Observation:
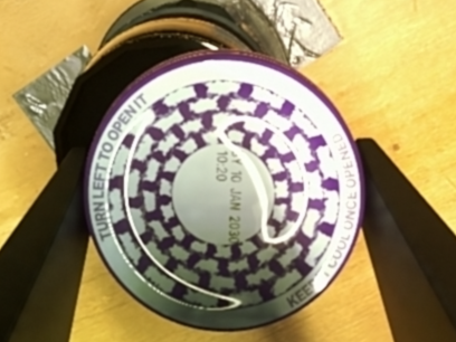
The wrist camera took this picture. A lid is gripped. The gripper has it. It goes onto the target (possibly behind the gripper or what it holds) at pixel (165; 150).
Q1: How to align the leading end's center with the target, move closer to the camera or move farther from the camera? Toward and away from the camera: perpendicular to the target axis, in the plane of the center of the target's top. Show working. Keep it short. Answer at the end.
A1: Leading end at (222, 185), target at (165, 150)
Gap along the axis ≈ 8.4 mm
Pushed straight on, it lands at (221, 174)
Its miss has a component of 17.0 px farther from the camera
Scale that way ≈ 3.72 px/mm
Offset = 17.0 / 3.72 = 4.6 mm
Answer: closer
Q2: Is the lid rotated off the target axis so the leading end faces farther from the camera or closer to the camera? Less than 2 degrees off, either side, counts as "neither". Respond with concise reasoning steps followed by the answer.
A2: If it were straight, the lid would be seen about 19° from end-on
It's seen about 18° from end-on
Its rear end leans 19 - 18 = 1° closer to the camera, so its leading end points farther from the camera
Answer: neither
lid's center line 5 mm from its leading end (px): (223, 192)
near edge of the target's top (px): (179, 36)
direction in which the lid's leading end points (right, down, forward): [0.03, -0.03, 1.00]
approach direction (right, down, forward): [0.02, -0.06, 1.00]
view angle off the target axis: 16 degrees
